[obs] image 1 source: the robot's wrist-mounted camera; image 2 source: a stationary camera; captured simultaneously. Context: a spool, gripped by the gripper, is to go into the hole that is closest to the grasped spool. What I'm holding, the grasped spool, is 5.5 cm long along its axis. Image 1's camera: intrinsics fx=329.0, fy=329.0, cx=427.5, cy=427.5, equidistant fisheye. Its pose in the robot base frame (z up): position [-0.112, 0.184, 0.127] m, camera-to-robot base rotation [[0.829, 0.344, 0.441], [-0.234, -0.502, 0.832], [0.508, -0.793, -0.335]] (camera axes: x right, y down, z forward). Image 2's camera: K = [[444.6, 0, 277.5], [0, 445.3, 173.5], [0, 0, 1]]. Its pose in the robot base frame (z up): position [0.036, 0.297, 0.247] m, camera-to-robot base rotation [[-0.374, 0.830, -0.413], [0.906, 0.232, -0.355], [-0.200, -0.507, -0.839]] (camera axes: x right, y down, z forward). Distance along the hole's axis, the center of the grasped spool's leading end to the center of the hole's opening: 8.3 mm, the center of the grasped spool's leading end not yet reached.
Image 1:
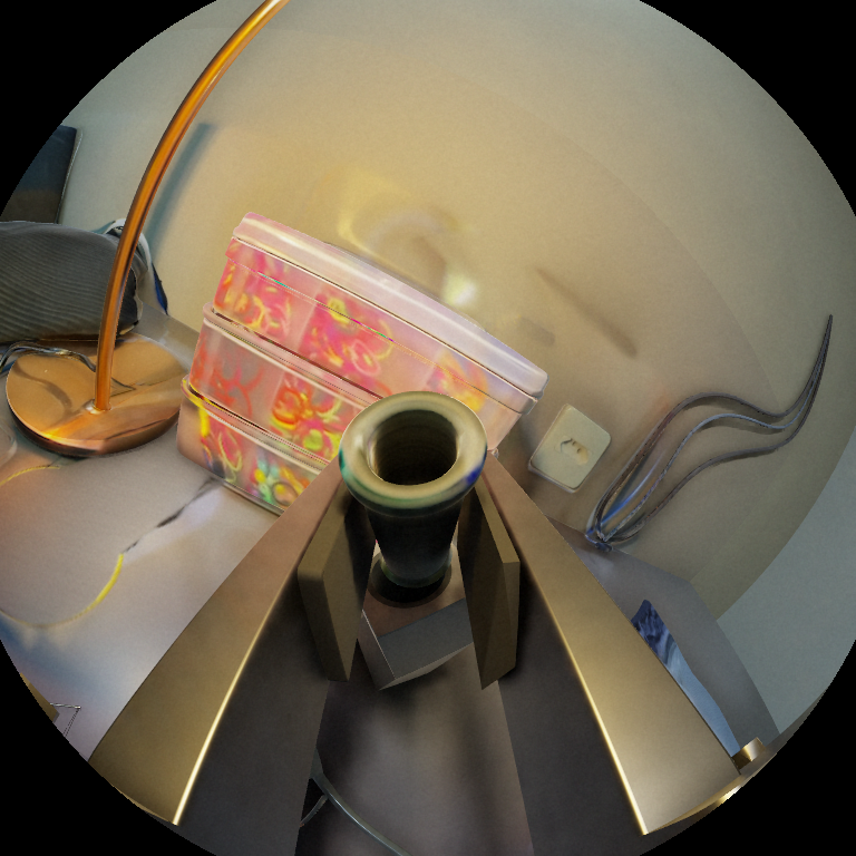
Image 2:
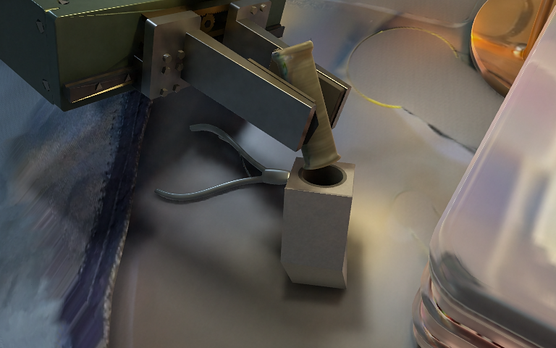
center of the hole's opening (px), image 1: (408, 572)
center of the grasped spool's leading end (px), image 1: (415, 554)
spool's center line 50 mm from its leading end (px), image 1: (404, 472)
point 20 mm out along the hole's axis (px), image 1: (401, 529)
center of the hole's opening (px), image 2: (322, 174)
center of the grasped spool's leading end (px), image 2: (321, 161)
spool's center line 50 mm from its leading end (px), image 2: (292, 58)
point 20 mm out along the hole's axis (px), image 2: (326, 137)
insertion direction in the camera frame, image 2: [-0.04, 0.88, 0.47]
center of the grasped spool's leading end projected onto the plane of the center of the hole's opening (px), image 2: (320, 176)
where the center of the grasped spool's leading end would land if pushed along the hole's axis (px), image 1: (417, 570)

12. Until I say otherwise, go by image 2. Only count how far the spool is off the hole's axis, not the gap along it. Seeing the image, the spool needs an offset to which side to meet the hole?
The right

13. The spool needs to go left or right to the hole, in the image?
Right

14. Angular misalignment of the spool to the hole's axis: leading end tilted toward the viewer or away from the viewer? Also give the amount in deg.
toward, 10 degrees

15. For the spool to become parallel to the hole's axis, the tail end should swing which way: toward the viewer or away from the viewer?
toward

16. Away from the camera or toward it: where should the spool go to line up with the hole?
Away from it
